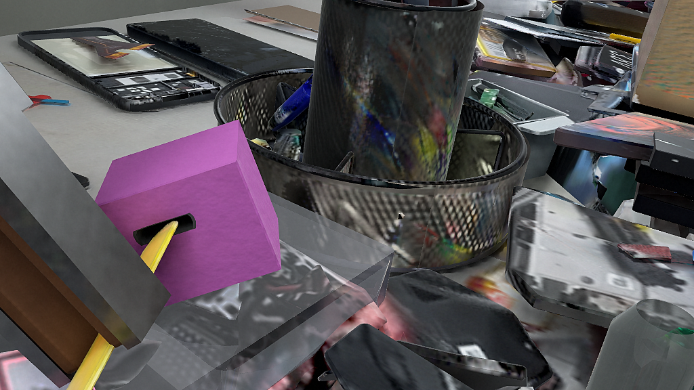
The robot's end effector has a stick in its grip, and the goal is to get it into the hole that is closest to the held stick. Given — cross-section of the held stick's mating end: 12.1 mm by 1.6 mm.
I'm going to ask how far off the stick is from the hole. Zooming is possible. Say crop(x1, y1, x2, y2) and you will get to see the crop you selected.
crop(130, 160, 230, 260)
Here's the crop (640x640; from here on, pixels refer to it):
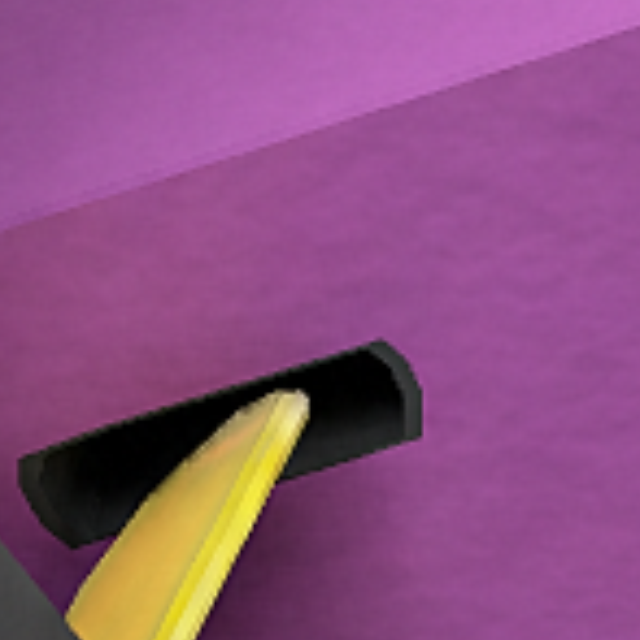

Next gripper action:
Swing the stick's back end 9.7° right and 6.6° closer to the camera, pivoting on its leading end. Turn it 26.5° clockwise, as seen from its back end. Then guide it straight in.

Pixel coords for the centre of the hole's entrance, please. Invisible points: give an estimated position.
(223, 444)

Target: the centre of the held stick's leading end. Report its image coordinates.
(233, 432)

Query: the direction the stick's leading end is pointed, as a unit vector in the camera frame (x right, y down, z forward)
[0.07, -0.50, 0.86]

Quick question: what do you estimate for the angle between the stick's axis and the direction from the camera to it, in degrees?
37.3°

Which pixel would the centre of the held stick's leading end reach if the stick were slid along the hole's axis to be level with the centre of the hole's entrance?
(233, 434)
